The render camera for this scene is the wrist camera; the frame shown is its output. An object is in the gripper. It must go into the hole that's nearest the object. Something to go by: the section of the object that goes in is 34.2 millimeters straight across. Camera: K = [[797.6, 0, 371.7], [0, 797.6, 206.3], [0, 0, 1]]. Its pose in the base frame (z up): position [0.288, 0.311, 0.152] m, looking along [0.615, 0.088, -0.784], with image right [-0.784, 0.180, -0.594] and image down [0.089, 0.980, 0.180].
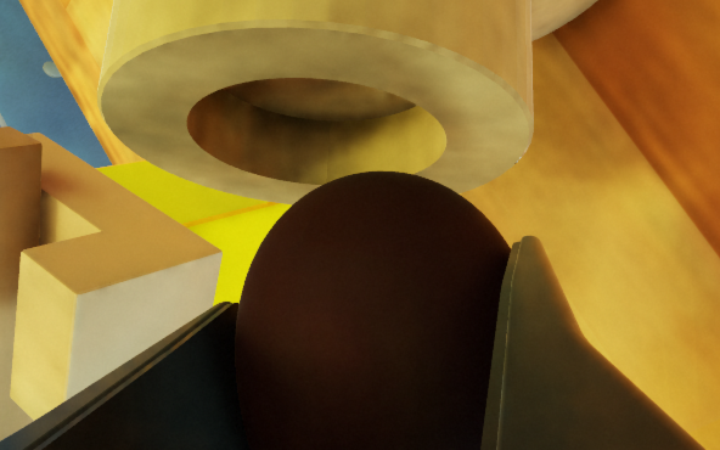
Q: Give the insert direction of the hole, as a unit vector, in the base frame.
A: [0.08, -0.89, -0.45]

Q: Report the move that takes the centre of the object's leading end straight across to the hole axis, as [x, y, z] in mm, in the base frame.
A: [8.8, 0.7, 0.3]

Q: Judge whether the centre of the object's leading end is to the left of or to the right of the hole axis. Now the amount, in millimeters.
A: 7 mm right

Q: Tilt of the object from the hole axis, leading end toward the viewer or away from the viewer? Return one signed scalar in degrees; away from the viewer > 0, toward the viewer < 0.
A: -12.4

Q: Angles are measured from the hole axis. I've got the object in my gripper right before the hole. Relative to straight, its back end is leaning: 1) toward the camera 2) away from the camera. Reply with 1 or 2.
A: 2

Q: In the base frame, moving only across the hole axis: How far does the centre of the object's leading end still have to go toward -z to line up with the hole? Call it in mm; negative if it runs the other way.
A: 0

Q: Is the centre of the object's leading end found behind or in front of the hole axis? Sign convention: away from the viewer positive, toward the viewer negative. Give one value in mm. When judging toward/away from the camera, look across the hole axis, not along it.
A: -6

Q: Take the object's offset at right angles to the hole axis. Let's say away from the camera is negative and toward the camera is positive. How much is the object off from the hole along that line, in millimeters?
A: +6 mm

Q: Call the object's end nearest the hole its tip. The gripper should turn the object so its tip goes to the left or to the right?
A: So the tip goes to the right.

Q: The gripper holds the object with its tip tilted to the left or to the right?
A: The tip is tilted to the left.

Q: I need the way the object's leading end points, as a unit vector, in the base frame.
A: [0.09, -0.98, -0.18]
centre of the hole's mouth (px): [317, 139]
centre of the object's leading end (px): [363, 173]
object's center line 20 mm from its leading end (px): [384, 323]
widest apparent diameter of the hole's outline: 260 px
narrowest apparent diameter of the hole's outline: 106 px
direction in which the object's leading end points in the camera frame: [-0.14, -0.98, 0.11]
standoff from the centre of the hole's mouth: 7 mm
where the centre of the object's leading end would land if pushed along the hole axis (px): [366, 125]
